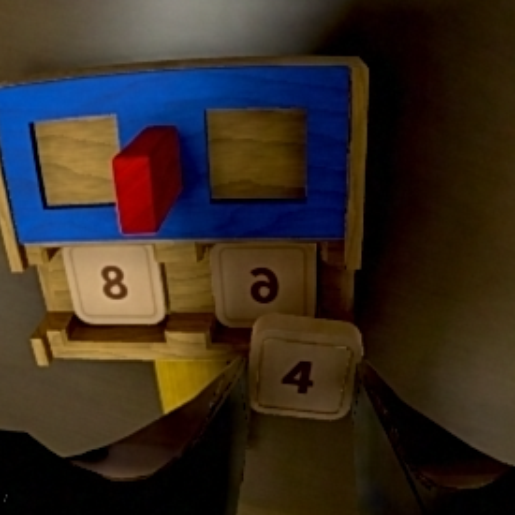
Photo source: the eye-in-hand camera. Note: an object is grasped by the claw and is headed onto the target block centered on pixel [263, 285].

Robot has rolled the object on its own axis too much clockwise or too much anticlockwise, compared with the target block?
clockwise

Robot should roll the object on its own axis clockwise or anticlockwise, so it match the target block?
anticlockwise

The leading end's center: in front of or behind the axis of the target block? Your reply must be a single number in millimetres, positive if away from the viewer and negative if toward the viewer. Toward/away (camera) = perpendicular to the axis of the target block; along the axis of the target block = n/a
16.4

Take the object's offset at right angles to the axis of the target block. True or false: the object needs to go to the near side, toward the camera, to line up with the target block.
True

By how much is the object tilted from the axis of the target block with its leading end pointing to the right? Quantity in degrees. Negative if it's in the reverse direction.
1

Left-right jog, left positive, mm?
11.7 mm

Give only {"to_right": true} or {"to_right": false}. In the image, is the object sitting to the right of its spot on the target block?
{"to_right": true}

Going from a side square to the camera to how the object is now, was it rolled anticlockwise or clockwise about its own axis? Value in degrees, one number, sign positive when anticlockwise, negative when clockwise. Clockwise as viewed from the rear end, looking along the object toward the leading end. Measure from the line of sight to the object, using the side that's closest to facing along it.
-6

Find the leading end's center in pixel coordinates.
(303, 360)

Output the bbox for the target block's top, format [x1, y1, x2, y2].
[206, 236, 317, 329]

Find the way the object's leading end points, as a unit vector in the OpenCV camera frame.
[0.01, -0.52, 0.86]

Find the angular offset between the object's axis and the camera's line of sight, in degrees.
37°

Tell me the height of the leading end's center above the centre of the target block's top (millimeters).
10.1 mm

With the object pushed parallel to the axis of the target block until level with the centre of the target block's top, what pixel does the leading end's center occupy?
(303, 338)
